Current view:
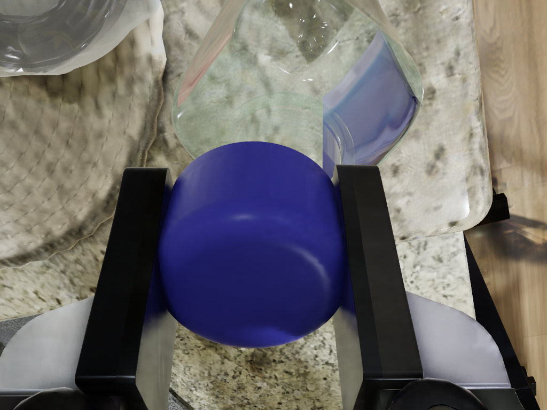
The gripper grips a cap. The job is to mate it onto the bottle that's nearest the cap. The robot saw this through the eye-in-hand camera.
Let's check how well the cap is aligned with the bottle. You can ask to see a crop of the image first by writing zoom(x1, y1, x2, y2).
zoom(50, 80, 380, 410)
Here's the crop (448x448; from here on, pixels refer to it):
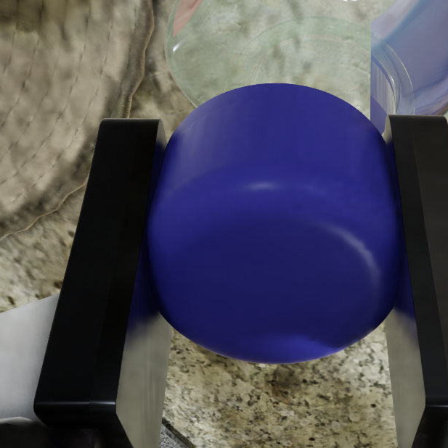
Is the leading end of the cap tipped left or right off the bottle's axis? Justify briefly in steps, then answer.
Leading end at (277, 183)
20 mm back along its center line: (274, 293)
If it were straight, that would be at (254, 283)
The difference has a component of 21.1 px right
At about 9.11 px/mm, that's 21.1 / 9.11 = 2.3 mm
Its rear end leans asin(2.3 / 20) = 7° that way, so its leading end points left
So: left
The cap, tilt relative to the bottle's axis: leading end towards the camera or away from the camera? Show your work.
If it were straight, the cap would be seen about 34° from end-on
It's seen about 38° from end-on
Its rear end leans 38 - 34 = 4° away from the camera, so its leading end points towards the camera
So: towards
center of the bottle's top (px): (311, 153)
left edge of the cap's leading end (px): (161, 169)
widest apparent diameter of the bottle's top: 172 px
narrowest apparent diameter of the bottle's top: 148 px
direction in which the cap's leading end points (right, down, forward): [-0.01, -0.59, 0.81]
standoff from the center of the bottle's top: 9.4 mm
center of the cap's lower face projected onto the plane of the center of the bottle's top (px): (285, 149)
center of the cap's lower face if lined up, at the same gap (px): (305, 187)
